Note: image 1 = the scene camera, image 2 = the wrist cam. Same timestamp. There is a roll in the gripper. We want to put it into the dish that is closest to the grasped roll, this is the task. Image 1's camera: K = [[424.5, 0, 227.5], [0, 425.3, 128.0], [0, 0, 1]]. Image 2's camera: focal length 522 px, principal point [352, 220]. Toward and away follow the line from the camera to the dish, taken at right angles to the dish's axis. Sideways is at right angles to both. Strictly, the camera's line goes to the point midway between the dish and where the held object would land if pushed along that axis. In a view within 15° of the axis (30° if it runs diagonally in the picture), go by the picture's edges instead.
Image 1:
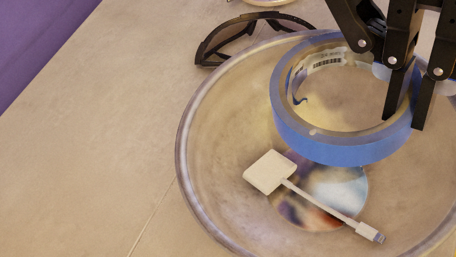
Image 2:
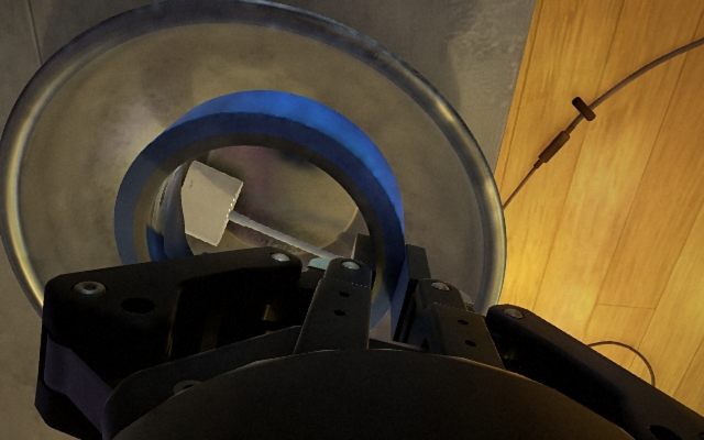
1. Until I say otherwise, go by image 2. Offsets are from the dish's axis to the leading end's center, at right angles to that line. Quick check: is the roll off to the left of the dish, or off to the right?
It's off to the right.
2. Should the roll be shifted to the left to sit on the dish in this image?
Yes
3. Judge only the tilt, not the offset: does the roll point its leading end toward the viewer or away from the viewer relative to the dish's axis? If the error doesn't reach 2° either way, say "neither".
neither
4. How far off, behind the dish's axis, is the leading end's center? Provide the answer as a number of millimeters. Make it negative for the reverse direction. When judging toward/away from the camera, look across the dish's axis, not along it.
-26.7
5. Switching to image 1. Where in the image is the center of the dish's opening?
[316, 132]
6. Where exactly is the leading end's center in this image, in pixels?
[342, 106]
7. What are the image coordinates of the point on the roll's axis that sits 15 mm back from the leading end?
[342, 92]
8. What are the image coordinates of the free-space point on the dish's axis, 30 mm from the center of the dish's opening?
[315, 104]
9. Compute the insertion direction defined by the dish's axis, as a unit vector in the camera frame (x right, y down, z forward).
[0.18, 0.57, 0.80]
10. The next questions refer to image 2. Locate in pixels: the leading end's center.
[273, 219]
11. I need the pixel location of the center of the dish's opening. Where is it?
[248, 270]
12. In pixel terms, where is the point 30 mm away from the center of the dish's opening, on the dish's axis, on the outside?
[227, 320]
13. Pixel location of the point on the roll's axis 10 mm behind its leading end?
[267, 233]
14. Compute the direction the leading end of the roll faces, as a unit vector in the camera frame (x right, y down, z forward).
[0.06, -0.48, 0.87]
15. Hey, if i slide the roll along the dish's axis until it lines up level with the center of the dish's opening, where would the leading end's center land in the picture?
[274, 218]
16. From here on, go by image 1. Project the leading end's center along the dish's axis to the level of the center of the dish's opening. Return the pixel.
[341, 107]
